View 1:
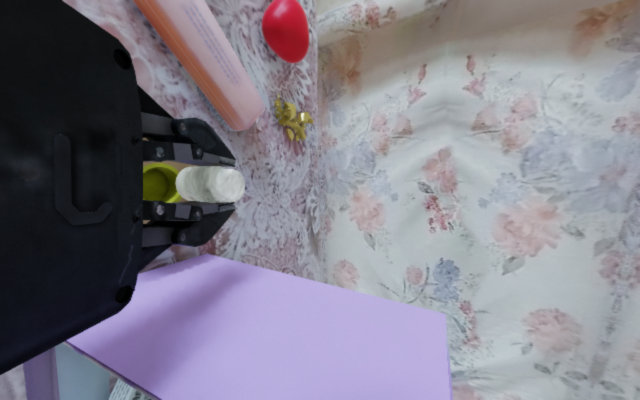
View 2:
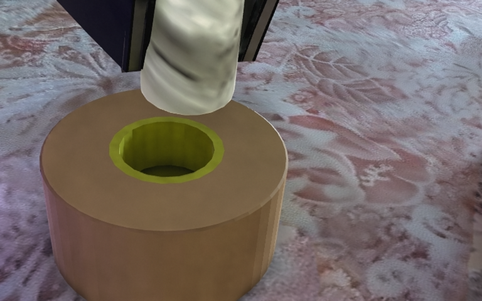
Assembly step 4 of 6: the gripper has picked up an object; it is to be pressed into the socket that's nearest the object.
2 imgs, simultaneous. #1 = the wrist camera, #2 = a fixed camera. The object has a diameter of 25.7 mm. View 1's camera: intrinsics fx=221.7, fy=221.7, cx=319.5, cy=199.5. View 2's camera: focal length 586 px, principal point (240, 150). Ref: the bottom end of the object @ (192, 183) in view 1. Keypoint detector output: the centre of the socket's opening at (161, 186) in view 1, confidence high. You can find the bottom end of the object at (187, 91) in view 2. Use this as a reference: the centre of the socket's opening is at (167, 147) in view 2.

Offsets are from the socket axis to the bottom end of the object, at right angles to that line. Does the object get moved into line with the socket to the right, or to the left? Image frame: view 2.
left
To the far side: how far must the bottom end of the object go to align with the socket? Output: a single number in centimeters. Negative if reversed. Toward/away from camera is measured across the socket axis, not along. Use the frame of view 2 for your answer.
0.81
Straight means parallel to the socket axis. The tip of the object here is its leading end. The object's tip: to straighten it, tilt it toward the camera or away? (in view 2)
Toward, by 2°.
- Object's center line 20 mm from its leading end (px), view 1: (209, 184)
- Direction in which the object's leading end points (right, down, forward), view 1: [-0.88, -0.06, 0.47]
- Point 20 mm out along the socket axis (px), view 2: (167, 92)
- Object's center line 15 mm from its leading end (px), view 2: (190, 43)
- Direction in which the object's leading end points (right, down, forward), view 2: [-0.10, 0.79, 0.61]
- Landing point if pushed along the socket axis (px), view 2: (185, 163)
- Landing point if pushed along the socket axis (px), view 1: (174, 182)
